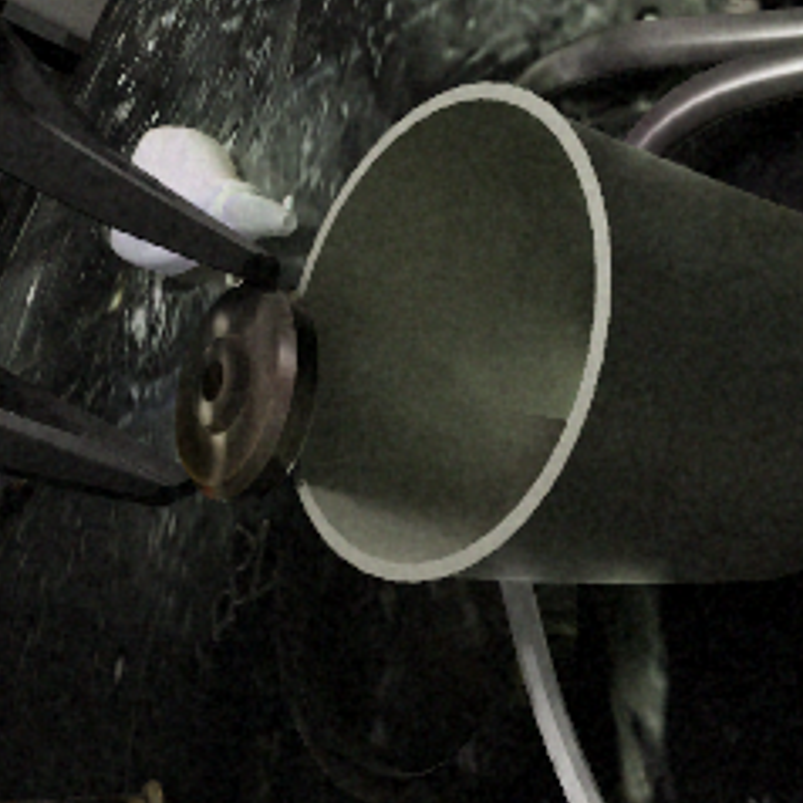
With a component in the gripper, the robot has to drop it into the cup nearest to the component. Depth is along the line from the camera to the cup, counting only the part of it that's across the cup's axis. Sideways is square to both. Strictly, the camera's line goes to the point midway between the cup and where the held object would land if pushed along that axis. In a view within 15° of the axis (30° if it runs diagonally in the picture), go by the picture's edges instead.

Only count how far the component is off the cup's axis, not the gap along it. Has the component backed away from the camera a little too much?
Yes
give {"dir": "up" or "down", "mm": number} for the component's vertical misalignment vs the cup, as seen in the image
{"dir": "down", "mm": 14}
